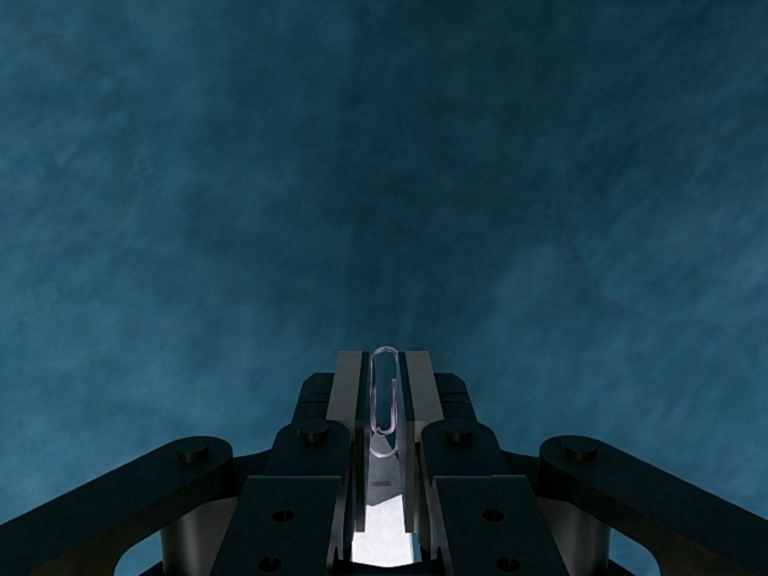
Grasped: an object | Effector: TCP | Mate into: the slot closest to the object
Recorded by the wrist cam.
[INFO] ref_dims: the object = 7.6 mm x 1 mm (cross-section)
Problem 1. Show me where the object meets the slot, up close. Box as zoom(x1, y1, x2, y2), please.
zoom(300, 340, 480, 520)
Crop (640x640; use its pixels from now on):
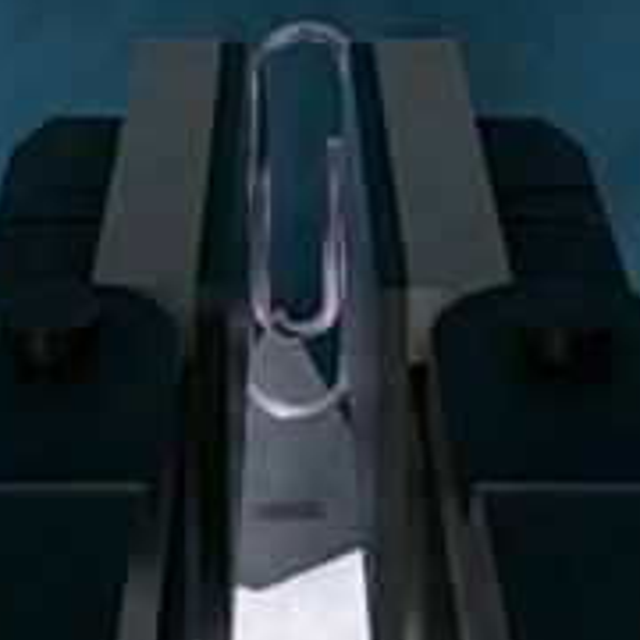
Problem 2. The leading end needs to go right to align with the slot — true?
no
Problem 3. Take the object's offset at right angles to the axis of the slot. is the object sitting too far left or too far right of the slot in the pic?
too far right
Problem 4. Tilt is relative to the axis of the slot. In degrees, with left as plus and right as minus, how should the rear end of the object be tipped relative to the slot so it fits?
+5°
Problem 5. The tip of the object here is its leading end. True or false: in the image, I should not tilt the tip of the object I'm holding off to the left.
True
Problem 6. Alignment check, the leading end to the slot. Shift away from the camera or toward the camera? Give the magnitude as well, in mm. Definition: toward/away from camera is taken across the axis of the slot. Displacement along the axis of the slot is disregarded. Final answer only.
4.6 mm toward
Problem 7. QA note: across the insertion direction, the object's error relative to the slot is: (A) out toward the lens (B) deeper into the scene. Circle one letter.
B
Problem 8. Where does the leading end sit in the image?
(297, 418)
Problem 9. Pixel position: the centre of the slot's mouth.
(264, 512)
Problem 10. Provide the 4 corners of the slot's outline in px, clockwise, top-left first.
(199, 506), (331, 499), (330, 518), (197, 525)
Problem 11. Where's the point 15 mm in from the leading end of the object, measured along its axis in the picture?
(297, 220)
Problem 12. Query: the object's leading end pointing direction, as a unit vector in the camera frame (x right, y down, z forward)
[0.00, 0.93, 0.37]
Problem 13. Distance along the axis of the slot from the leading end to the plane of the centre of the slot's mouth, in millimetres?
3.6 mm
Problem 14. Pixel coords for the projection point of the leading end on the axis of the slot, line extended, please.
(259, 465)
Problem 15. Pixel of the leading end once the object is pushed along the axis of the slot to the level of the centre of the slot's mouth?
(302, 464)
